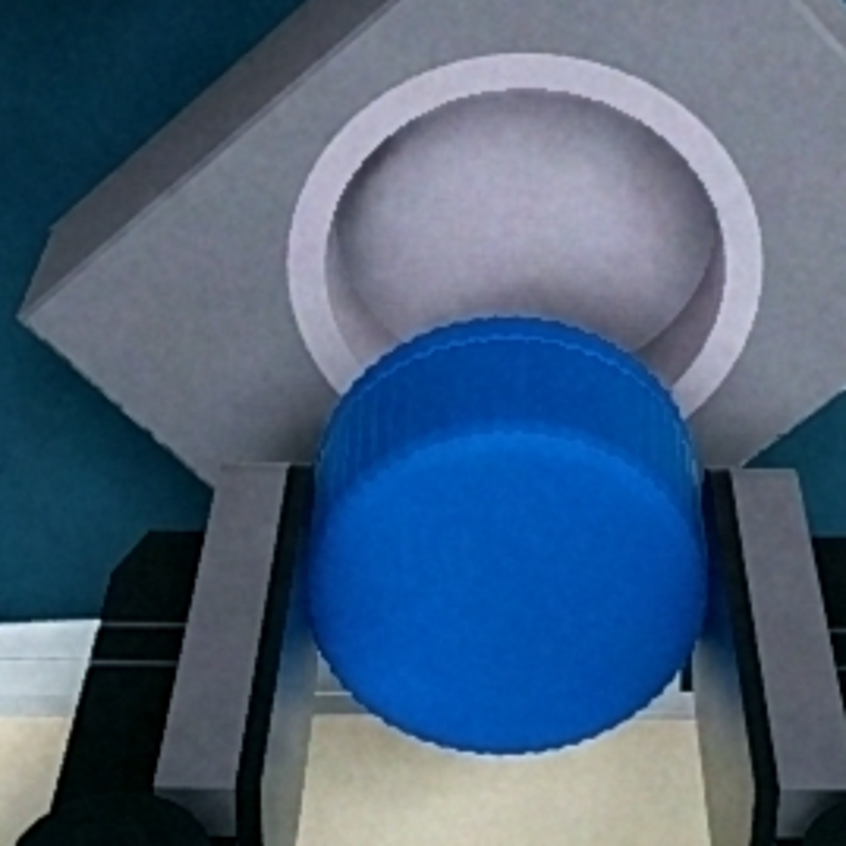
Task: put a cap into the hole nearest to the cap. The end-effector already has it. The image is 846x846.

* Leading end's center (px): (506, 481)
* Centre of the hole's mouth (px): (525, 272)
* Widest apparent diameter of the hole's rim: 400 px
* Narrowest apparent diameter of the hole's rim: 352 px
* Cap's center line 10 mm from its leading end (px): (507, 552)
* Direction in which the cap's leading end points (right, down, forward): [-0.05, -0.43, 0.90]
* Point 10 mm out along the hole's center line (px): (525, 334)
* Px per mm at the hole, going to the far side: 11.1
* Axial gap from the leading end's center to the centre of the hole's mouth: 4.0 mm
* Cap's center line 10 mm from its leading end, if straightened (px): (504, 552)
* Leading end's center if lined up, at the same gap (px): (525, 296)
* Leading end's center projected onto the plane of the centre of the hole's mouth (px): (507, 454)

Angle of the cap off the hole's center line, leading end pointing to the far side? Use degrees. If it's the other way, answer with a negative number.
0

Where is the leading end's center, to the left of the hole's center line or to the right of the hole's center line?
Left

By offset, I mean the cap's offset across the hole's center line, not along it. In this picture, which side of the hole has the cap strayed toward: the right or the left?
It has strayed toward the left.

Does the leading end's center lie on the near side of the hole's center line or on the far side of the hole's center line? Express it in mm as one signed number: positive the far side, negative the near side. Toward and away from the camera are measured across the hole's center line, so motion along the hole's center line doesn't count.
17.0

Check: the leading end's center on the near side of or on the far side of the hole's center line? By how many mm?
17.0 mm to the far side
